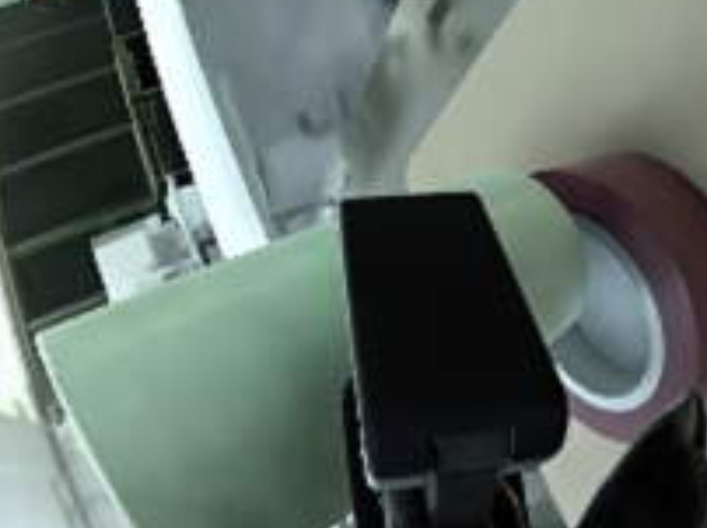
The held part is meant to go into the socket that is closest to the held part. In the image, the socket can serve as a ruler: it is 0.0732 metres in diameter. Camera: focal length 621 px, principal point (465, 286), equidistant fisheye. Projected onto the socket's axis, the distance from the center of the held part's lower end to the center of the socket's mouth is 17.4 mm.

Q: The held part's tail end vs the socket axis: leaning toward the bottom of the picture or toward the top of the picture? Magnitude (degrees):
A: Down, 6 deg

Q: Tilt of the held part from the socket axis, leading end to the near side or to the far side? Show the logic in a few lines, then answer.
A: If it were straight, the held part would be seen about 57° from end-on
It's seen about 49° from end-on
Its tail end leans 57 - 49 = 8° to the near side, so its leading end points to the far side
Answer: Far side
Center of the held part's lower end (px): (520, 251)
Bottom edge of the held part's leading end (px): (562, 327)
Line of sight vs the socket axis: 55 deg
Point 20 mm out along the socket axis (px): (542, 334)
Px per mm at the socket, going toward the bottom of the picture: 2.5
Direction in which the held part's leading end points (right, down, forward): [0.71, -0.41, 0.58]
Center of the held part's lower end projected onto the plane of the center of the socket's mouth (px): (554, 237)
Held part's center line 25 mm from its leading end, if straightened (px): (465, 274)
